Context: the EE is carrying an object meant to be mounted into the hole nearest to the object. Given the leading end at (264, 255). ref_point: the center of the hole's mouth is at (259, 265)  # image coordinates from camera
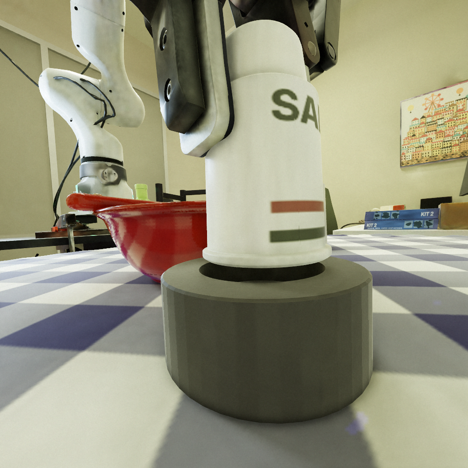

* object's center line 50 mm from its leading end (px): (259, 115)
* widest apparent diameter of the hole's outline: 126 px
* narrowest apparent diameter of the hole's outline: 27 px
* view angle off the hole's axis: 78 deg
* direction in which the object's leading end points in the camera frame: [0.04, 1.00, 0.07]
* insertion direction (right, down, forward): [0.04, 1.00, 0.06]
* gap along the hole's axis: 4 mm
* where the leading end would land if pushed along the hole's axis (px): (264, 266)
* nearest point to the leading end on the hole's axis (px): (259, 254)

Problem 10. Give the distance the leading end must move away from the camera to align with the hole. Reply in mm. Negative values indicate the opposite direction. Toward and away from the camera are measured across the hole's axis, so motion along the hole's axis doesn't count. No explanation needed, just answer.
2
